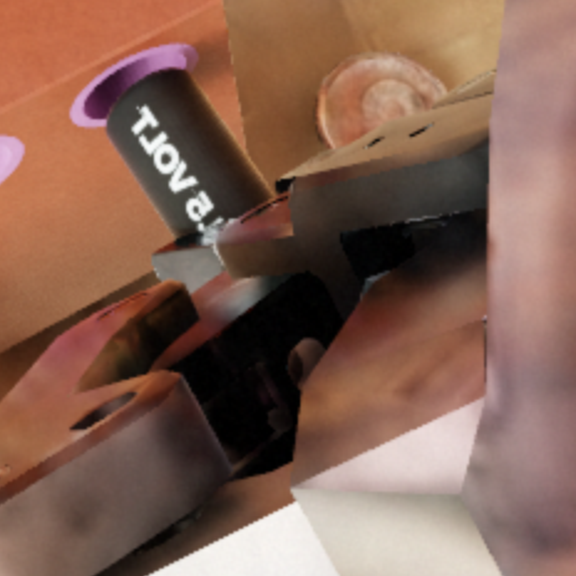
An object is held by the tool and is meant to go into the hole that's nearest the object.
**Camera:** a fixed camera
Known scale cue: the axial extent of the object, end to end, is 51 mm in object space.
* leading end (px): (144, 97)
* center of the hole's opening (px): (134, 86)
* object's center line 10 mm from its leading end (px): (190, 162)
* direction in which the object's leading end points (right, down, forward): [-0.58, -0.72, 0.37]
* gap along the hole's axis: 1.8 mm
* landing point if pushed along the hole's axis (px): (137, 85)
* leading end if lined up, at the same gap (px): (141, 99)
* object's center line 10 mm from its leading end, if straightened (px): (182, 168)

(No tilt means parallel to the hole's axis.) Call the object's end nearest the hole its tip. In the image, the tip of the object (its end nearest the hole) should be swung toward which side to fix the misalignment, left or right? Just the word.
right

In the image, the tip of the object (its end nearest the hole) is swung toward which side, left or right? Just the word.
left

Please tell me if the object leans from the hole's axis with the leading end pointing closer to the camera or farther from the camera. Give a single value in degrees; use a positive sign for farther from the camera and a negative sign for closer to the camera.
+1.7

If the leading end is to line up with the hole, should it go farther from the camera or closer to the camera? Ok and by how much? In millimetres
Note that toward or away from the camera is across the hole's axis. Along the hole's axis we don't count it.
0.1 mm closer
